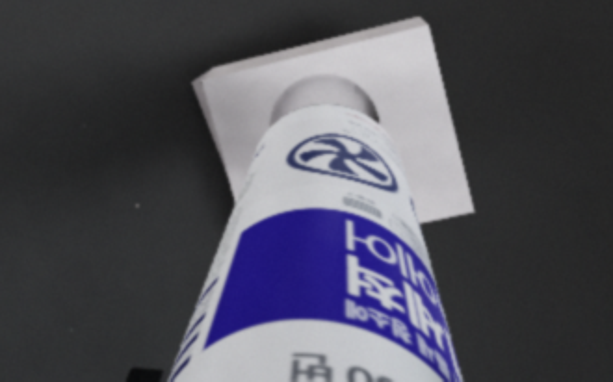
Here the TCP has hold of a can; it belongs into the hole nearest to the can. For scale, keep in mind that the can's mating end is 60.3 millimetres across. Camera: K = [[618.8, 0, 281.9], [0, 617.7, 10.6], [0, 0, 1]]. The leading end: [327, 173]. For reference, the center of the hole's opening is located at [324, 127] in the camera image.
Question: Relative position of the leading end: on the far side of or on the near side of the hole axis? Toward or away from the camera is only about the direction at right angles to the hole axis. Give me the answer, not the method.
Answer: near side
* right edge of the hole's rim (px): [379, 131]
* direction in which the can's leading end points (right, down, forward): [0.09, -0.13, 0.99]
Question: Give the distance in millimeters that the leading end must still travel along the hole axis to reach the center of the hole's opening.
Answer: Hard to tell at this size: probably 65 to 101 mm. A closer look would help.
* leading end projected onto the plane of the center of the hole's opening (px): [329, 108]
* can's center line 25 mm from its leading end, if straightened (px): [326, 198]
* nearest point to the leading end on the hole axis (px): [320, 199]
